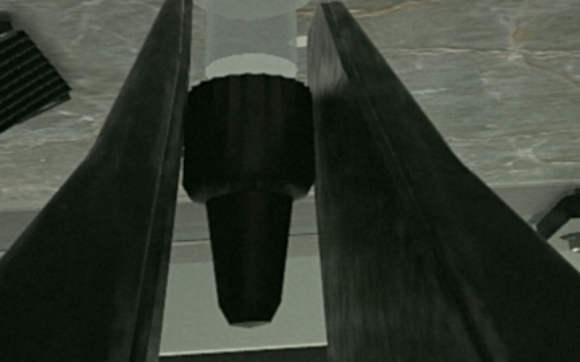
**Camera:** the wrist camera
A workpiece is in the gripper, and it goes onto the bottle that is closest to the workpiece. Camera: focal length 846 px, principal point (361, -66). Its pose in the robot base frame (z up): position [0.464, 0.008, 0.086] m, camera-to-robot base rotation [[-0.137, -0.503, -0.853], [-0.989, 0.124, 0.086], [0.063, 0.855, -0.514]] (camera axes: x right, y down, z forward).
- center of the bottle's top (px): (251, 71)
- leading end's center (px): (249, 94)
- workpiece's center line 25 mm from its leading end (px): (250, 319)
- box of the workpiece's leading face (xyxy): [185, 72, 312, 114]
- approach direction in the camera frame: [-0.06, -0.86, 0.51]
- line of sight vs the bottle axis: 68 deg
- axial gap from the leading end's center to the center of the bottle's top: 4 mm
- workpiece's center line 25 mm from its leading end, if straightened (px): (248, 318)
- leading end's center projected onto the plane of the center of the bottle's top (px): (249, 62)
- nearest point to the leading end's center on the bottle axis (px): (251, 104)
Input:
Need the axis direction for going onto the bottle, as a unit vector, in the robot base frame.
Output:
[0.00, 0.00, -1.00]
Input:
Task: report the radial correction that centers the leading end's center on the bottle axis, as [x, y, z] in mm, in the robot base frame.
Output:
[-3.2, 0.6, 0.0]
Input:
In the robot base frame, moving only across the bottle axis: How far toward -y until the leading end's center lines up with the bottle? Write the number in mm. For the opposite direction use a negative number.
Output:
-1
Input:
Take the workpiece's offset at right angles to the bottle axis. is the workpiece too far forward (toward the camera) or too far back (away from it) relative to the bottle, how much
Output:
too far forward, 3 mm
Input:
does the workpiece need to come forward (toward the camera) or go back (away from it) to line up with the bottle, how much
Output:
back, 3 mm
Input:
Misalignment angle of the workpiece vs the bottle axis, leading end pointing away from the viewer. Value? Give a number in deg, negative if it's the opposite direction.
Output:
-1
